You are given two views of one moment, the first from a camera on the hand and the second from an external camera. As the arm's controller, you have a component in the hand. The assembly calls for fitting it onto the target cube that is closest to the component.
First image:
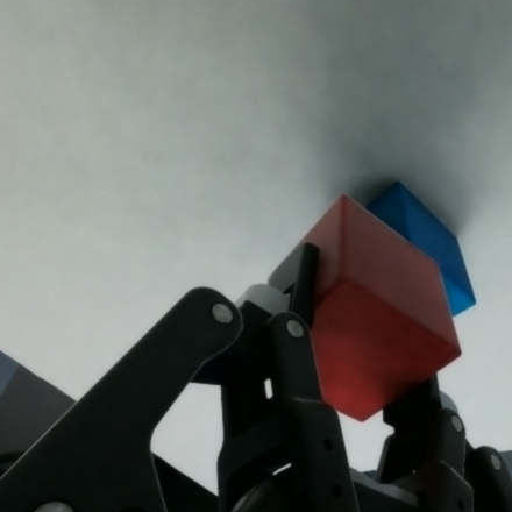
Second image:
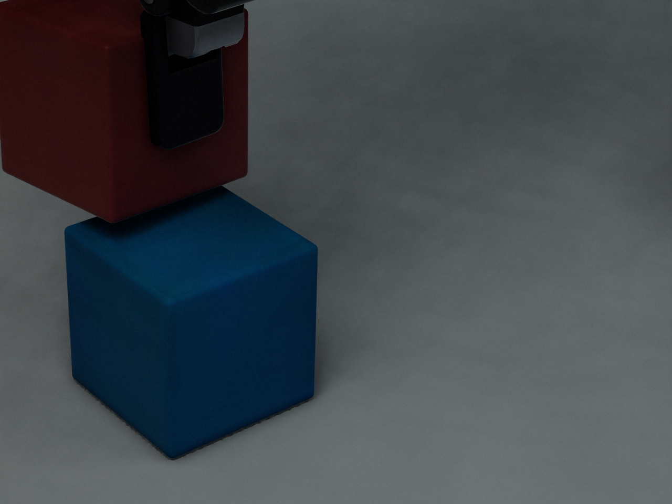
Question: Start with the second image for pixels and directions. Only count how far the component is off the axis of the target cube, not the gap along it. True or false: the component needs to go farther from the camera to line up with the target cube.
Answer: False
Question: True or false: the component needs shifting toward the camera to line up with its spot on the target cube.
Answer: True
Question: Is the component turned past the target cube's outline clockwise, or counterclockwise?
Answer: counterclockwise
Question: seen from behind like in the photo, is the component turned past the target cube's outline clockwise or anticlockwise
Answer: anticlockwise
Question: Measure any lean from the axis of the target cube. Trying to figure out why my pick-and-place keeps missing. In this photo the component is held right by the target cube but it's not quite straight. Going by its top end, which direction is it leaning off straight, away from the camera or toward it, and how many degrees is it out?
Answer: Away from the camera, 5°
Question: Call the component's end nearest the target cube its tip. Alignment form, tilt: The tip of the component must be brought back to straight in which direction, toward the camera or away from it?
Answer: The tip must be brought back 5° away from the camera.
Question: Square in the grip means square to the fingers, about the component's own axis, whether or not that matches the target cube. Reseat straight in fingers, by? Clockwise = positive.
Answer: +2°
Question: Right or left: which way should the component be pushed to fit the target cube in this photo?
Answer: It should be pushed to the right.
